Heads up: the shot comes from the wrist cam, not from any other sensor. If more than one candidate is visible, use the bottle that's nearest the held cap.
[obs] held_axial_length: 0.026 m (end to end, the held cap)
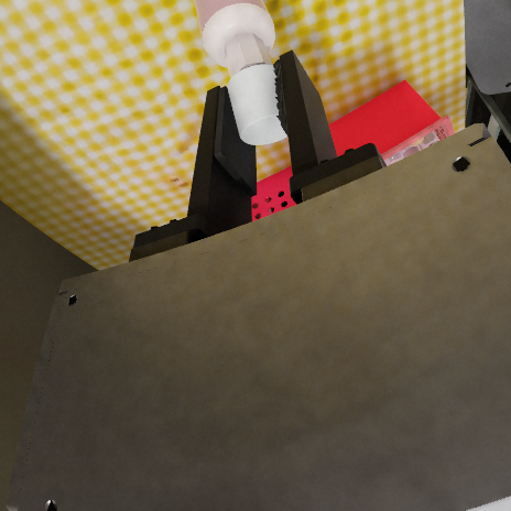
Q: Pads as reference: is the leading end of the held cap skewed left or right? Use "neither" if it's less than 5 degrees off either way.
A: neither
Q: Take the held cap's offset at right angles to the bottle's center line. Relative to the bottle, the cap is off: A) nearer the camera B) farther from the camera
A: A
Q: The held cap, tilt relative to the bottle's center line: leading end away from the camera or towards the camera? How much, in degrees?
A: Towards, 13 degrees
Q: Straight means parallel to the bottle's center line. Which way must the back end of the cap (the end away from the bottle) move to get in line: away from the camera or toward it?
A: Toward it
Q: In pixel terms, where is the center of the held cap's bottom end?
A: (255, 81)
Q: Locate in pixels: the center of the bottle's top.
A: (254, 78)
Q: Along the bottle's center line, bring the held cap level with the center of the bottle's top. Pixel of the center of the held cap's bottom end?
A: (253, 74)
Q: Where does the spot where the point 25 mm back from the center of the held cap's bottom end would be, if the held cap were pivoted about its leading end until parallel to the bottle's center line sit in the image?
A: (269, 122)
